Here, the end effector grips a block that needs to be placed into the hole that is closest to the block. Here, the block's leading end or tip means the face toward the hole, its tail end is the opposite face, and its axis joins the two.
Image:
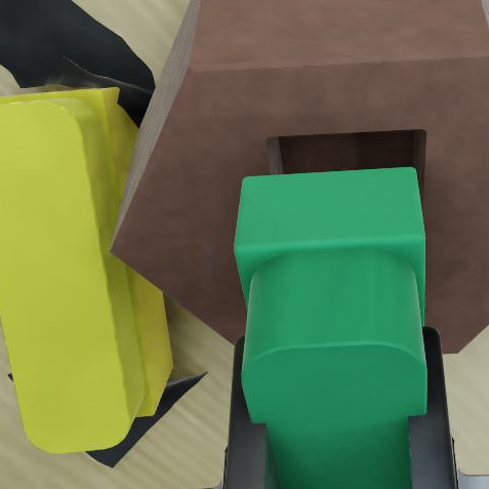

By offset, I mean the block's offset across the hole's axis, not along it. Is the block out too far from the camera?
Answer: No
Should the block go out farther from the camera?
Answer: Yes
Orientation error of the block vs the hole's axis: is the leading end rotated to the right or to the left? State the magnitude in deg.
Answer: 1° right
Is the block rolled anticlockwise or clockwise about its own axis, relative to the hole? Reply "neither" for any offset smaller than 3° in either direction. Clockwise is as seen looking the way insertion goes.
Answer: neither
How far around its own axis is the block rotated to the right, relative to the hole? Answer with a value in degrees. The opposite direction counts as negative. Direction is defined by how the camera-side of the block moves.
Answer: -1
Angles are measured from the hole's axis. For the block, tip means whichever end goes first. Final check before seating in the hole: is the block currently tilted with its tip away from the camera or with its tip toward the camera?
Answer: It is tilted with its tip 5° away from the camera.
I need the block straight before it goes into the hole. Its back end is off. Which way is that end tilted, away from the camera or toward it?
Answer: Toward the camera.
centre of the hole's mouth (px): (351,241)
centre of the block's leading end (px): (340,294)
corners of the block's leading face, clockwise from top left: (241,176), (416,166), (415,384), (283,391)
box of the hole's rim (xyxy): [264, 128, 426, 326]
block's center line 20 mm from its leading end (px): (341,371)
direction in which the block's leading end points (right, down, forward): [-0.02, -0.70, 0.72]
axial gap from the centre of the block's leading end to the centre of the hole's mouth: 24.2 mm
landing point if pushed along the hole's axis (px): (337,212)
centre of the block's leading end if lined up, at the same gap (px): (355,322)
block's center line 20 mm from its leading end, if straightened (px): (343,376)
